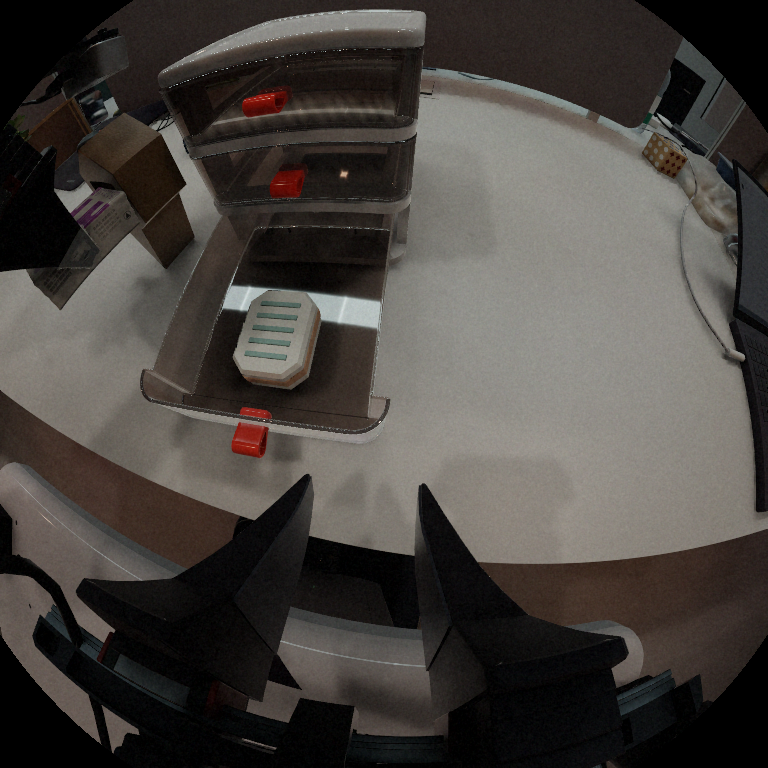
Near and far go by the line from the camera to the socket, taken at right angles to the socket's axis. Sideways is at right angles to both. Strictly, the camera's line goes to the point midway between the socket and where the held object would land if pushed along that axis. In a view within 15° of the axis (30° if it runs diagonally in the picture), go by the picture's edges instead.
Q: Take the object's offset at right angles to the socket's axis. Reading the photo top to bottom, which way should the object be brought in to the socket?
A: Toward the top
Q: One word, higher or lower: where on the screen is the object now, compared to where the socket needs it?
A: lower
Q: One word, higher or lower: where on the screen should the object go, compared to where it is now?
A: higher
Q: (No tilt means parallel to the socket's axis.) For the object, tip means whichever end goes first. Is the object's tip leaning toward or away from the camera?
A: It's leaning away from the camera.
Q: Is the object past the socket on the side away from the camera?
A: No
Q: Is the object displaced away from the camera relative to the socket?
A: No
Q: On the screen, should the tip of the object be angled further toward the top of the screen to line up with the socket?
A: Yes
